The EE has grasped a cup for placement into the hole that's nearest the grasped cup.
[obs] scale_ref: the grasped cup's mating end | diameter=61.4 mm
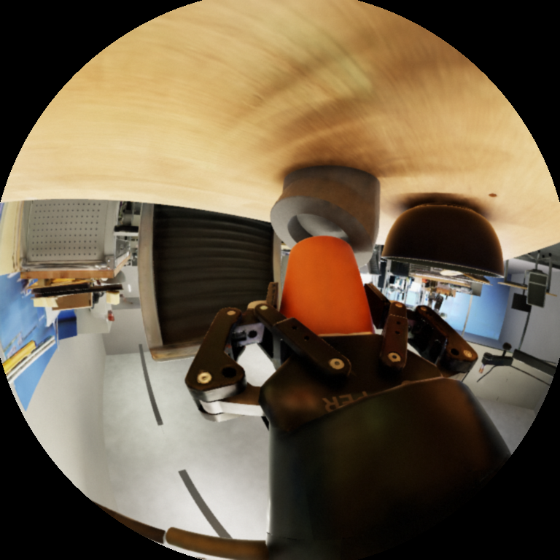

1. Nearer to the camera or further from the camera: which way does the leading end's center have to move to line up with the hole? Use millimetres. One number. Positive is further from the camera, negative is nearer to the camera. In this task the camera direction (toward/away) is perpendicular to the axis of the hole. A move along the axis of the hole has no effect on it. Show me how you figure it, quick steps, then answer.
Leading end at (321, 252), hole at (318, 238)
Gap along the axis ≈ 14.4 mm
Pushed straight in, it lands at (326, 240)
Its miss has a component of 2.2 px nearer to the camera
Scale that way ≈ 0.57 px/mm
Offset = 2.2 / 0.57 = 3.9 mm
So: 3.9

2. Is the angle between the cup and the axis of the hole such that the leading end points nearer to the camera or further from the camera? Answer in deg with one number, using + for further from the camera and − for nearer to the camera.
7

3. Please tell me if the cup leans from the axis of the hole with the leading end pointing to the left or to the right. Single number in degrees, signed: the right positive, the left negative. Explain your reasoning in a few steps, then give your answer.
Leading end at (321, 252)
50 mm back along its center line: (324, 306)
If it were straight, that would be at (297, 301)
The difference has a component of 25.8 px to the right
At about 1.24 px/mm, that's 25.8 / 1.24 = 20.8 mm
Its tail end leans asin(20.8 / 50) = 25° that way, so its leading end points to the left
So: -25

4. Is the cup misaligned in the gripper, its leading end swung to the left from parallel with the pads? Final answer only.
no
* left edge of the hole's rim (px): (287, 224)
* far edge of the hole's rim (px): (312, 253)
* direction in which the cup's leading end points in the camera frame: [0.04, -0.91, 0.41]
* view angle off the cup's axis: 58°
